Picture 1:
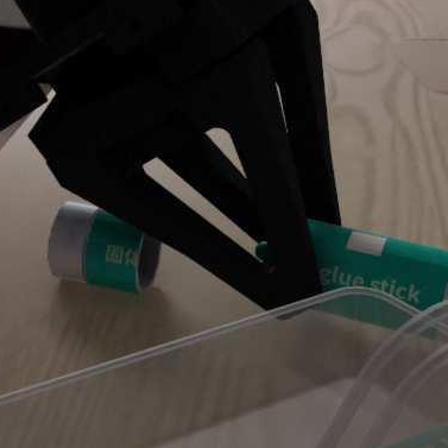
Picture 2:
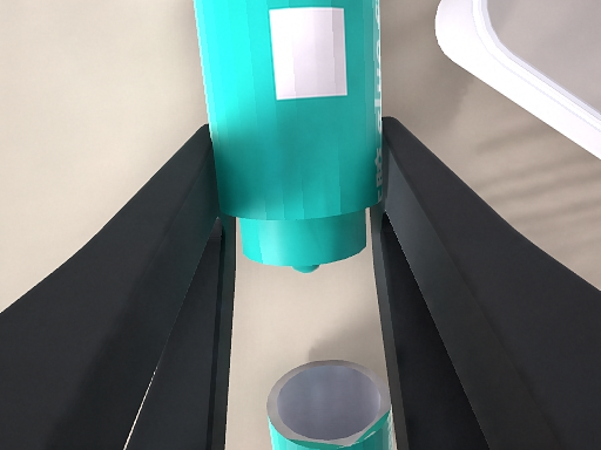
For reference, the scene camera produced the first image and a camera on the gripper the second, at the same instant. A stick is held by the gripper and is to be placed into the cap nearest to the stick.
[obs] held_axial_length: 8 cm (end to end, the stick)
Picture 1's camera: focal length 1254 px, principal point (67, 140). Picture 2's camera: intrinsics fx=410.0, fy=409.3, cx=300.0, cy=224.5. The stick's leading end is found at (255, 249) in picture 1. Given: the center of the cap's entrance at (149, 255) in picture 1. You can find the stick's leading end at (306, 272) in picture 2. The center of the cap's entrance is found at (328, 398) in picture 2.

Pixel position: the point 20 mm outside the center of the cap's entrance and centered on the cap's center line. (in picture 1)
(213, 266)
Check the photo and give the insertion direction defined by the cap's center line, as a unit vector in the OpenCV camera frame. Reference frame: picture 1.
[-0.93, -0.14, 0.35]
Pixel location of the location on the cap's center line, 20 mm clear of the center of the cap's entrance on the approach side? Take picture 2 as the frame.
(320, 312)
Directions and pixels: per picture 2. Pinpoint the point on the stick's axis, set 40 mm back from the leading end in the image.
(287, 0)
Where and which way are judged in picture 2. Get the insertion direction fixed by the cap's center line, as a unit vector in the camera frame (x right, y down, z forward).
[0.10, 0.95, 0.31]
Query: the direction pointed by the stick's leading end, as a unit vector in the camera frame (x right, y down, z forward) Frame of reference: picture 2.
[0.07, 0.96, 0.27]
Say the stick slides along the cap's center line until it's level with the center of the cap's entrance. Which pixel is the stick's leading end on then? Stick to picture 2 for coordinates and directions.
(322, 426)
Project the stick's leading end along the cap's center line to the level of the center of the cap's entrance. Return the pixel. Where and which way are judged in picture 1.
(151, 231)
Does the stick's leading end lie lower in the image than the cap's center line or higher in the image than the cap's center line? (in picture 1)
Higher
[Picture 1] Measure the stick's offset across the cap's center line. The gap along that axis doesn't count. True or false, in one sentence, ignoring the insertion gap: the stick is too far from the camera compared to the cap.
False, it is not too far from the camera.
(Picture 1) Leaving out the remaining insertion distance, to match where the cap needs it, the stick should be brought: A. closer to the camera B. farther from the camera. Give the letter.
B
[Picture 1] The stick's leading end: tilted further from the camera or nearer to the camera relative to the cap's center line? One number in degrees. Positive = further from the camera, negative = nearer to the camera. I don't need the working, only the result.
0
